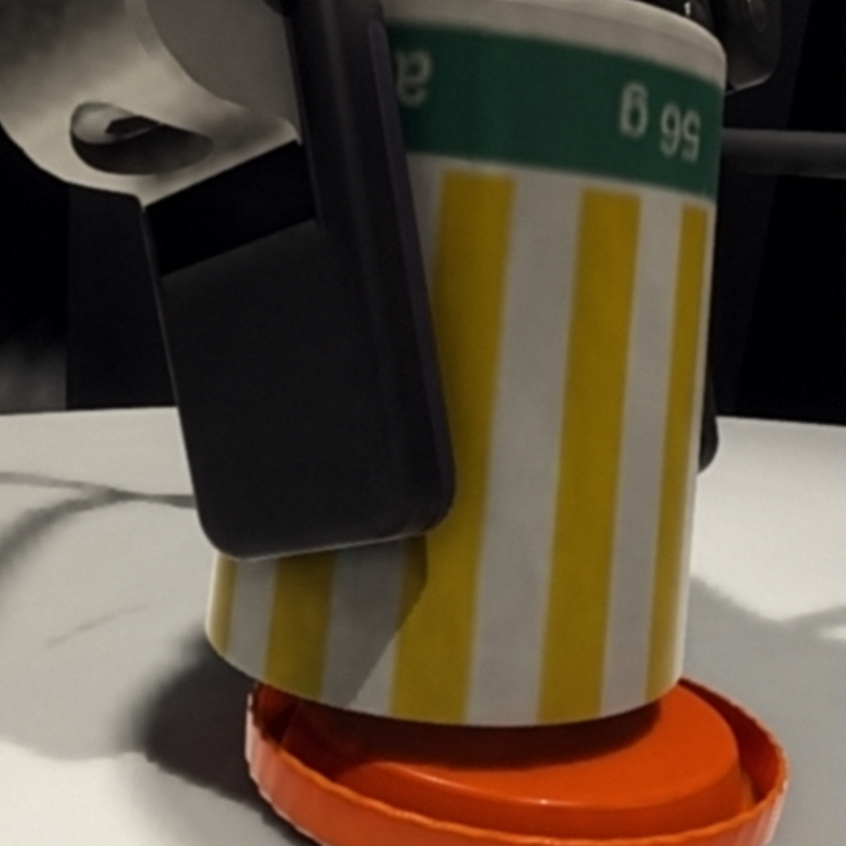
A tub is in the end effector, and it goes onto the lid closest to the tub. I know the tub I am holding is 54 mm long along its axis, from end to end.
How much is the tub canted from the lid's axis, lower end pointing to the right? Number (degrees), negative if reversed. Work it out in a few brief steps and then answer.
Lower end at (448, 633)
50 mm back along its center line: (500, 77)
If it were straight, that would be at (514, 80)
The difference has a component of 13.3 px to the left
At about 11.78 px/mm, that's 13.3 / 11.78 = 1.1 mm
Its tail end leans asin(1.1 / 50) = 1° that way, so its lower end points to the right
Answer: 1
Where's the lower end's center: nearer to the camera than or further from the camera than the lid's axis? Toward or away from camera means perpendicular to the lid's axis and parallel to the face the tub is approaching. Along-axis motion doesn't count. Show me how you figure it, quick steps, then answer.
Lower end at (448, 633), lid at (523, 702)
Gap along the axis ≈ 4.7 mm
Pushed straight on, it lands at (443, 677)
Its miss has a component of 14.7 px further from the camera
Scale that way ≈ 3.59 px/mm
Offset = 14.7 / 3.59 = 4.1 mm
Answer: further
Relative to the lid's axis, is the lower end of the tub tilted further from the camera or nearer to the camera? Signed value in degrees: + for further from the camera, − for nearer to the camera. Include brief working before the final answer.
If it were straight, the tub would be seen about 72° from end-on
It's seen about 72° from end-on
Its tail end leans 72 - 72 = 0°
Answer: 0
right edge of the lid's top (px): (738, 730)
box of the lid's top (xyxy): [303, 631, 739, 801]
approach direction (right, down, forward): [-0.13, 0.94, 0.31]
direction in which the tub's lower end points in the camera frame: [-0.11, 0.94, 0.32]
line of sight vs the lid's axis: 69°
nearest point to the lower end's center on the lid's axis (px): (529, 657)
